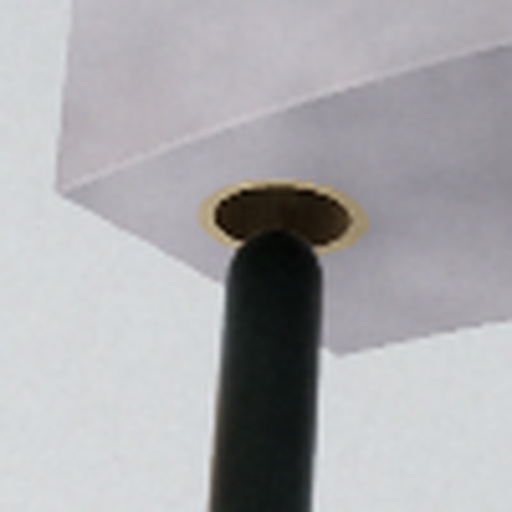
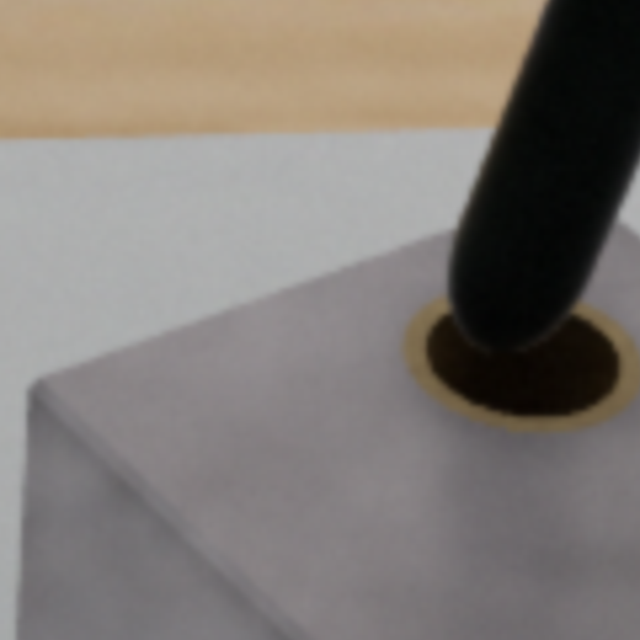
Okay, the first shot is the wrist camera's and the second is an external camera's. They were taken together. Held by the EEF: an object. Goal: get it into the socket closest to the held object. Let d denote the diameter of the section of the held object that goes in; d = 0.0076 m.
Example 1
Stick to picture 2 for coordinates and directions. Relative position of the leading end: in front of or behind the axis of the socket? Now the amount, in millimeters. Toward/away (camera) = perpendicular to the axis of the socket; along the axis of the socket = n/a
0.1 mm behind
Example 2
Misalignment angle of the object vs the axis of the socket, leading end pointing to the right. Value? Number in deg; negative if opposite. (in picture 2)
-11.5
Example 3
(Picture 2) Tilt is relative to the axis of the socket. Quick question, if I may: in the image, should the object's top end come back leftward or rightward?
It should come back 11.5° leftward.
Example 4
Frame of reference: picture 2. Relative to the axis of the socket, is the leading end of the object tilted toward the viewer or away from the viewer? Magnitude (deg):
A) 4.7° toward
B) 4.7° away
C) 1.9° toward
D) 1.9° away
C
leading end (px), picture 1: (277, 235)
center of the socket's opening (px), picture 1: (282, 218)
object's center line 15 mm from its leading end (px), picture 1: (269, 359)
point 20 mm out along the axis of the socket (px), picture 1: (272, 415)
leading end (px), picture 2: (486, 343)
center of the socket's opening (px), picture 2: (523, 356)
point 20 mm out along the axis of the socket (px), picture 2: (574, 39)
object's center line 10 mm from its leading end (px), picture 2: (547, 195)
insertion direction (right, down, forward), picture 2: [-0.15, 0.75, 0.64]
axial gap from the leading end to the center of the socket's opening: 0.5 mm
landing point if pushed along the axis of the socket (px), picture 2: (485, 350)
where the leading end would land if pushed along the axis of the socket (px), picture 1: (278, 231)
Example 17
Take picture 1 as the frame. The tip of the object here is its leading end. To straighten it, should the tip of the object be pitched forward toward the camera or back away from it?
The tip should be pitched forward toward the camera.
